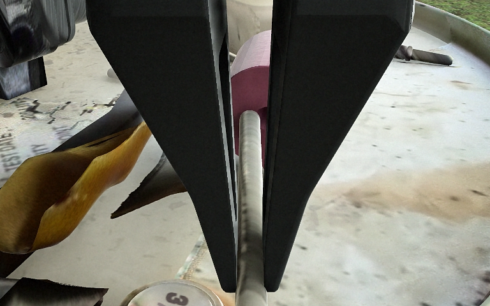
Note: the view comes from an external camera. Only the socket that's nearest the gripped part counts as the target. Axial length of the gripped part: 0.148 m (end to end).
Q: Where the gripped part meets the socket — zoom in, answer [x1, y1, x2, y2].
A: [210, 90, 320, 200]
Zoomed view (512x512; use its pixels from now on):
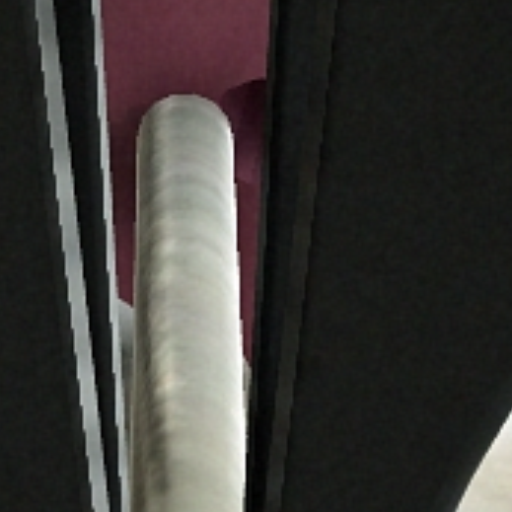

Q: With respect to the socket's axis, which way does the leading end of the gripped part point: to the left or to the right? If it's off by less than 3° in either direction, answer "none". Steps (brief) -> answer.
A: Leading end at (185, 127)
30 mm back along its center line: (174, 328)
If it were straight, that would be at (132, 301)
The difference has a component of 48.1 px to the right
At about 14.09 px/mm, that's 48.1 / 14.09 = 3.4 mm
Its back end leans asin(3.4 / 30) = 7° that way, so its leading end points to the left
Answer: Left

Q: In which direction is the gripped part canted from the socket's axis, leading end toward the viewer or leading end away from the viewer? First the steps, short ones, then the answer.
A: Leading end at (185, 127)
30 mm back along its center line: (174, 328)
If it were straight, that would be at (132, 301)
The difference has a component of 17.1 px away from the viewer
At about 12.28 px/mm, that's 17.1 / 12.28 = 1.4 mm
Its back end leans asin(1.4 / 30) = 3° that way, so its leading end points toward the viewer
Answer: Toward

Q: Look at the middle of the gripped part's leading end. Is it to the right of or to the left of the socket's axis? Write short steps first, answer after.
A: Leading end at (185, 127), socket at (267, 132)
Gap along the axis ≈ 0.6 mm
Pushed straight in, it lands at (186, 124)
Its miss has a component of 80.3 px to the left
Scale that way ≈ 12.37 px/mm
Offset = 80.3 / 12.37 = 6.5 mm
Answer: Left

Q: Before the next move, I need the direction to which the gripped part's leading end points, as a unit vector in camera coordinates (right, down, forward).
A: [0.03, -0.53, 0.85]

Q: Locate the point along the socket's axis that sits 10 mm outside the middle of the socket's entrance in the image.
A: (254, 185)

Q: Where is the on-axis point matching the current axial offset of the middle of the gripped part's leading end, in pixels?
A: (266, 135)
